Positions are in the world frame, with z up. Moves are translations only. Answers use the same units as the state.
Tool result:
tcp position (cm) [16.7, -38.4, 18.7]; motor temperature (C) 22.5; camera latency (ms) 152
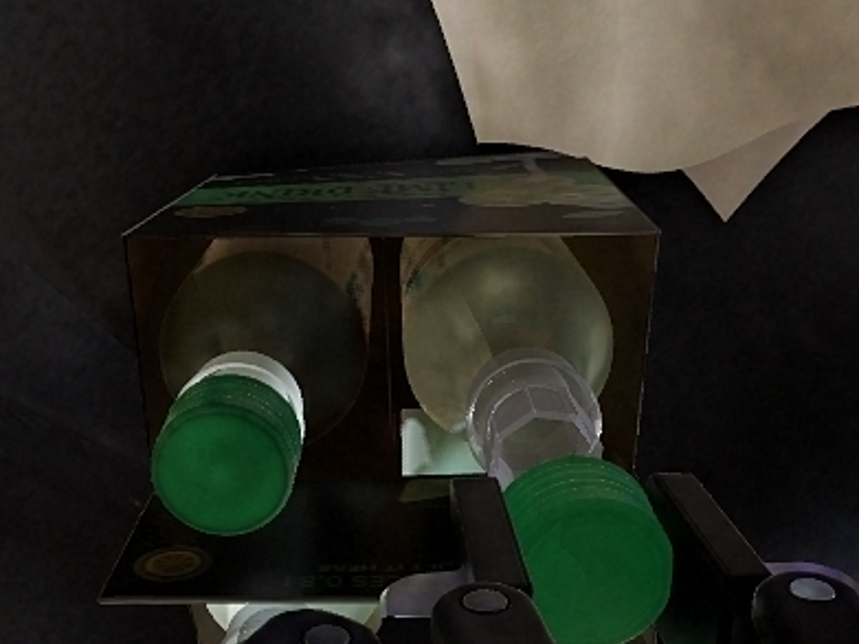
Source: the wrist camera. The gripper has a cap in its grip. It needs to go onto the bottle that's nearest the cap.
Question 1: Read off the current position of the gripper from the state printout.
[16.7, -38.4, 18.7]
